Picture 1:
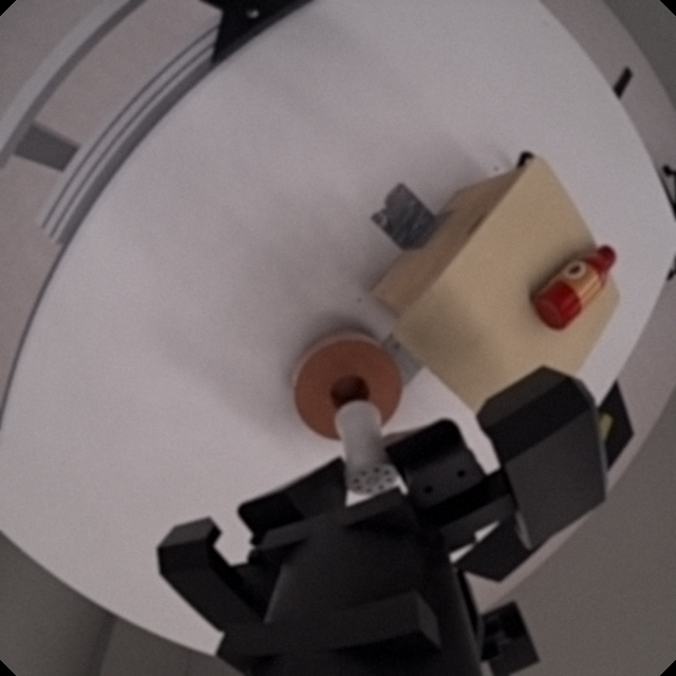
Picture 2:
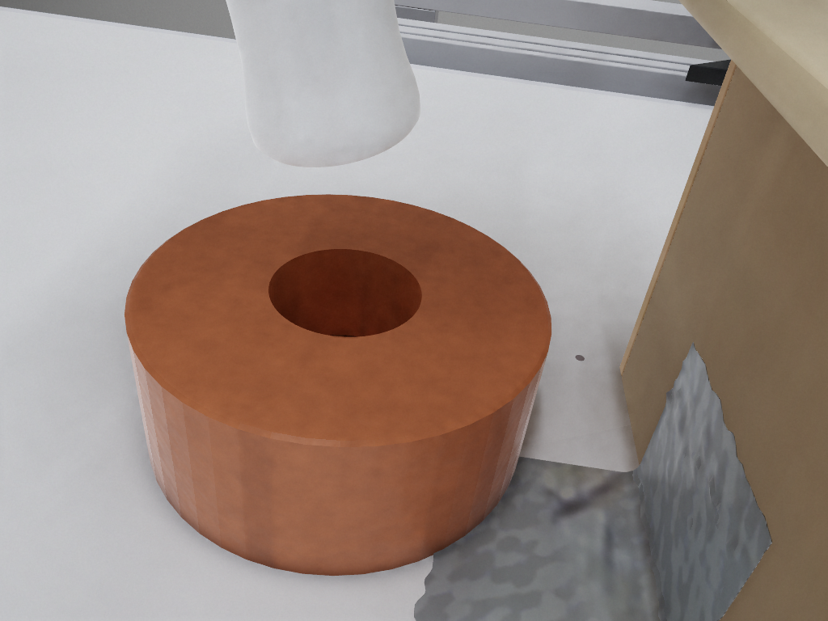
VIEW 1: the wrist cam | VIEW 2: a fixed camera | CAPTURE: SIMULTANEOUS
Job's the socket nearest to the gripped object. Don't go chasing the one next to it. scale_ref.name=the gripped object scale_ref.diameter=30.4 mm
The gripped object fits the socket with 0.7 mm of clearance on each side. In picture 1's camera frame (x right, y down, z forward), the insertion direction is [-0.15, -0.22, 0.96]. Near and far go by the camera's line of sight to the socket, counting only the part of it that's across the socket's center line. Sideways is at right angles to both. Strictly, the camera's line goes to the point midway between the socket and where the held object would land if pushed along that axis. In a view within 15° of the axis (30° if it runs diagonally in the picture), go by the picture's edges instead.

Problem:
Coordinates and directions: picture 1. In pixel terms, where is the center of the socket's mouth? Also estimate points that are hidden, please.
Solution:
(350, 394)
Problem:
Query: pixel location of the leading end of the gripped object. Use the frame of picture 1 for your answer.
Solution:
(357, 417)
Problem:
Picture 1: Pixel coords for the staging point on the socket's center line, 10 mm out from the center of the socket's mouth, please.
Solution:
(352, 399)
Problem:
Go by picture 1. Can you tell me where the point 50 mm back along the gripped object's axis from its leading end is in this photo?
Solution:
(370, 473)
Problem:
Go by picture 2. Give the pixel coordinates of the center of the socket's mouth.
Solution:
(346, 289)
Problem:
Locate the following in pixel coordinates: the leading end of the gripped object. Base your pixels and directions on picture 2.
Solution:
(337, 126)
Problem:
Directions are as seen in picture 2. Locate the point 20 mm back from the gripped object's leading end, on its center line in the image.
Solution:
(313, 12)
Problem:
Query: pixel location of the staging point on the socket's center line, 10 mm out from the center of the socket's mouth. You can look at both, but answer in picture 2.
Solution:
(348, 248)
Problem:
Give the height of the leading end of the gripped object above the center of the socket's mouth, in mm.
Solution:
35.3 mm
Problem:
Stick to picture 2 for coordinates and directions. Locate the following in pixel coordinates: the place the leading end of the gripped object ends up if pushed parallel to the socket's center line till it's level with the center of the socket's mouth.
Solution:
(331, 288)
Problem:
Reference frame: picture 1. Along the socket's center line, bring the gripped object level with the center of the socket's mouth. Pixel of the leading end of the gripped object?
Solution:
(347, 397)
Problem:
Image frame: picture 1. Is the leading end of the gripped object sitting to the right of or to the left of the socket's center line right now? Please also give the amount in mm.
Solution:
Left, 2.5 mm
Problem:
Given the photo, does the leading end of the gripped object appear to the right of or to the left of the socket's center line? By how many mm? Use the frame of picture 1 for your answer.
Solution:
Left, 2.5 mm
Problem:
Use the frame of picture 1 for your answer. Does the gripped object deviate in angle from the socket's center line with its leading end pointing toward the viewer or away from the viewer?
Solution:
Toward
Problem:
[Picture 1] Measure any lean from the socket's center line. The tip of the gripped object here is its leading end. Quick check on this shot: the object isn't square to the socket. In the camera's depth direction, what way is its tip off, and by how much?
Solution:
Toward the camera, 12°
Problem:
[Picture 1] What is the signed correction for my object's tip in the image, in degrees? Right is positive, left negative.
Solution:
-8°
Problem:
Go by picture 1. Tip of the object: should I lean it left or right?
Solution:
Left.
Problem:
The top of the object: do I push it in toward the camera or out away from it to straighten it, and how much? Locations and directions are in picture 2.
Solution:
Out away from the camera, 5 degrees
